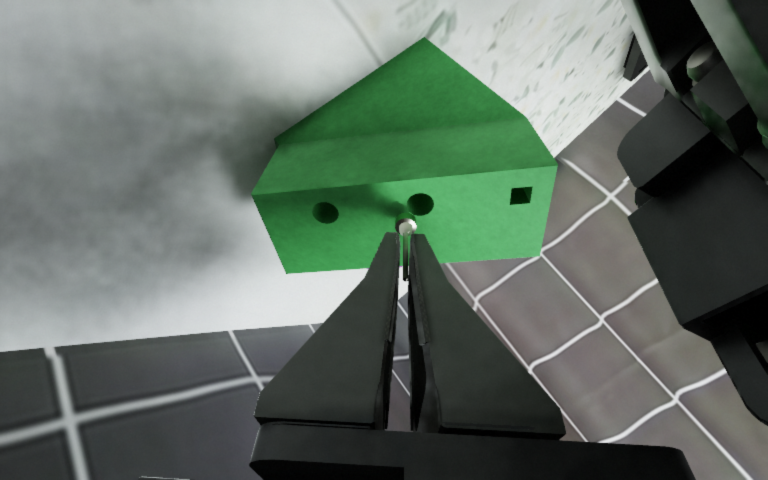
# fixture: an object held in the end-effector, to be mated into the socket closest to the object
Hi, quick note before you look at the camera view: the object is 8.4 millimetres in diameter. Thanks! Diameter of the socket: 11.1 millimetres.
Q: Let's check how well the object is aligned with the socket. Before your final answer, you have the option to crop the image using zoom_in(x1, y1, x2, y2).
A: zoom_in(360, 170, 460, 270)
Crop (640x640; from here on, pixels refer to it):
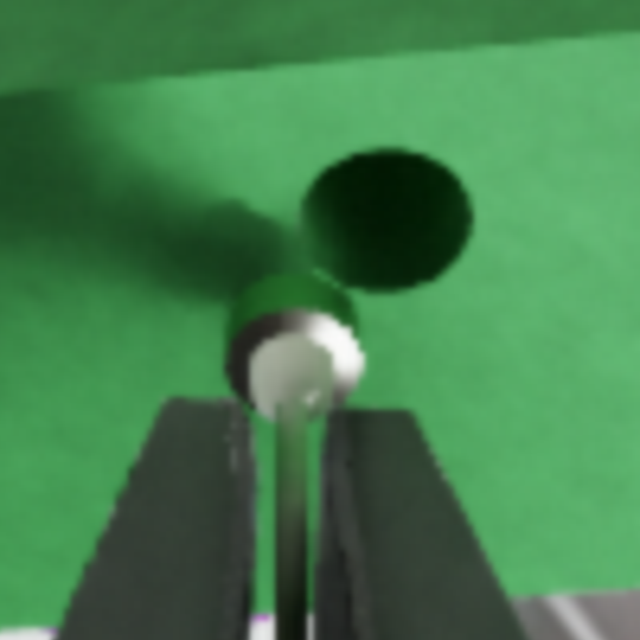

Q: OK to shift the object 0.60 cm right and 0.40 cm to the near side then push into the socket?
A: Not yet. Swing the object's back end 3 deg to the far side, pivoting on its leading end. Then make that move, and guide it straight in.
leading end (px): (293, 328)
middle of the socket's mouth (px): (384, 222)
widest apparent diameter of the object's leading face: 133 px
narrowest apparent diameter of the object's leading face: 109 px
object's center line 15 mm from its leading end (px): (292, 477)
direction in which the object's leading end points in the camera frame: [0.05, -0.61, 0.79]
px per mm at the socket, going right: 15.9
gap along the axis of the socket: 0.54 cm
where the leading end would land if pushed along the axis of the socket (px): (292, 277)
